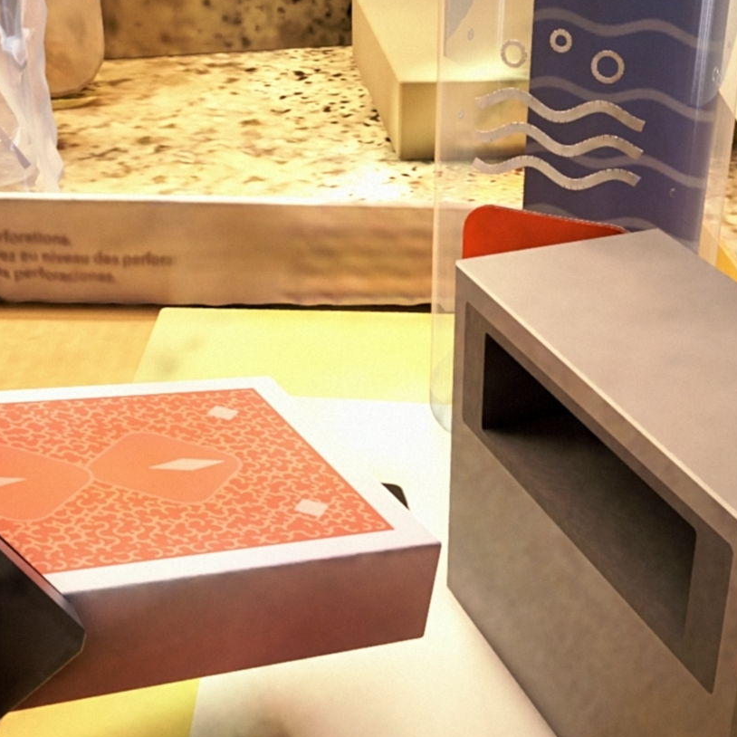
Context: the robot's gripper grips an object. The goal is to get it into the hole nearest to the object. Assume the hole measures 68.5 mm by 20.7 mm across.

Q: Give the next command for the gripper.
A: Swing the object's back end 5.1° down in the image and 11.0° away from the camera, pivoting on its leading end. Shift the object 5 mm down in the image and 31 mm toward the camera. Then push it straight in.
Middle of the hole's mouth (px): (574, 472)
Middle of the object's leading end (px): (341, 494)
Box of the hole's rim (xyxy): [481, 328, 697, 648]
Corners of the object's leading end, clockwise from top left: (270, 372), (445, 542), (425, 639), (258, 456)
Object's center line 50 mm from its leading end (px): (57, 527)
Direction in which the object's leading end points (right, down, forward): [0.84, -0.06, 0.54]
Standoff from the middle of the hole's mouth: 30 mm
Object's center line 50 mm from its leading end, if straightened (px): (50, 558)
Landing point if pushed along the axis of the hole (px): (493, 461)
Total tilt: 12.1°
